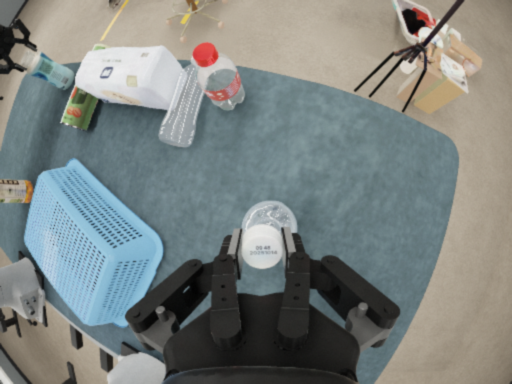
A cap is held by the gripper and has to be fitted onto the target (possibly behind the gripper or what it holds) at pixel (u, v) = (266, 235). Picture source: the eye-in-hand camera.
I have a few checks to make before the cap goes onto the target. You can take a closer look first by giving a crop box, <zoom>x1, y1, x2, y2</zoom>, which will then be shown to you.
<zoom>200, 190, 300, 290</zoom>
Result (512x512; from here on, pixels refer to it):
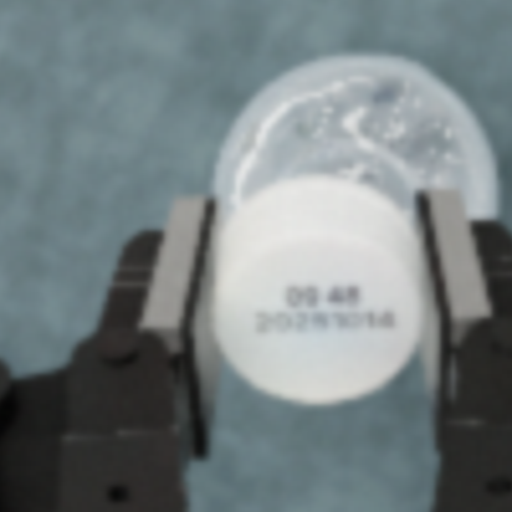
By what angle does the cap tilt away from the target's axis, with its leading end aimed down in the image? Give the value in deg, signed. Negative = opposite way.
-21
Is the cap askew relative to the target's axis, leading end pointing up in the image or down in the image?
Up
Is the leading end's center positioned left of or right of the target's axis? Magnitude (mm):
Left, 0.5 mm
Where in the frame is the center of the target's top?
(339, 230)
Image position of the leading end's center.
(318, 267)
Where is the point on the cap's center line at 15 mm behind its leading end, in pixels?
(318, 324)
